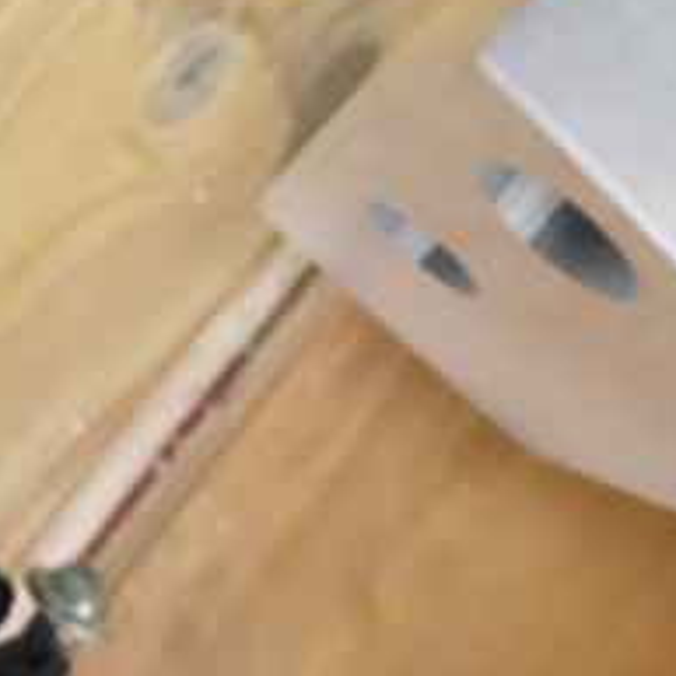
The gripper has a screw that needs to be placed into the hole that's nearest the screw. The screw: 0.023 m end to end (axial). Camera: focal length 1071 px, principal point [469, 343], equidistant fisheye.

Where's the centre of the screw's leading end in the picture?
[97, 571]
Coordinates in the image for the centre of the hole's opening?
[423, 249]
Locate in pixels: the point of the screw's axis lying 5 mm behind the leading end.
[57, 622]
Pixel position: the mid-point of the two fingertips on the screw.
[25, 669]
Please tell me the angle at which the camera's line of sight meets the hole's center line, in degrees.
78
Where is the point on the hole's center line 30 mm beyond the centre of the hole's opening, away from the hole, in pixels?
[165, 557]
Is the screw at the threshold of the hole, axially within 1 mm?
no
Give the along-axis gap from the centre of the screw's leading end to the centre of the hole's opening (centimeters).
3.37
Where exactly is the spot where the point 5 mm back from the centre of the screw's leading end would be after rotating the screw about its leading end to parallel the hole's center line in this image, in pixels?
[56, 622]
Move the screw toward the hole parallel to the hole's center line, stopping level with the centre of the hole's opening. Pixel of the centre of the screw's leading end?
[394, 217]
